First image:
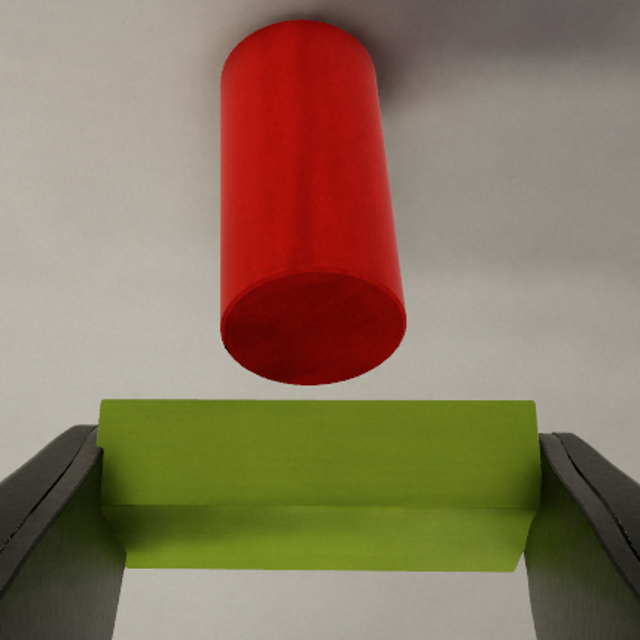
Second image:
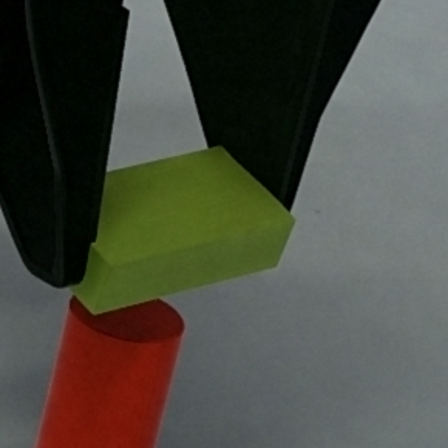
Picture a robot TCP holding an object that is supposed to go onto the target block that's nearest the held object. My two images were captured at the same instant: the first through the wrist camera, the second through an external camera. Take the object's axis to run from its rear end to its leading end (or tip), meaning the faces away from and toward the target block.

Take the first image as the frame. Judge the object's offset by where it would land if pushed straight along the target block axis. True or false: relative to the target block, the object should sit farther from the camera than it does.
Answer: False

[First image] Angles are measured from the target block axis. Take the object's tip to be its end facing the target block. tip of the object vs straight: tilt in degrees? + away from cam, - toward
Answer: -11.8°

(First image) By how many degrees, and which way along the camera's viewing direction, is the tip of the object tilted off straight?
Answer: 11.8° toward the camera

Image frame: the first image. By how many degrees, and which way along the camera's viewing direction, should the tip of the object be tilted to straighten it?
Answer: 11.8° away from the camera

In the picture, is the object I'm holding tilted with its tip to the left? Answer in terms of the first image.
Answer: No
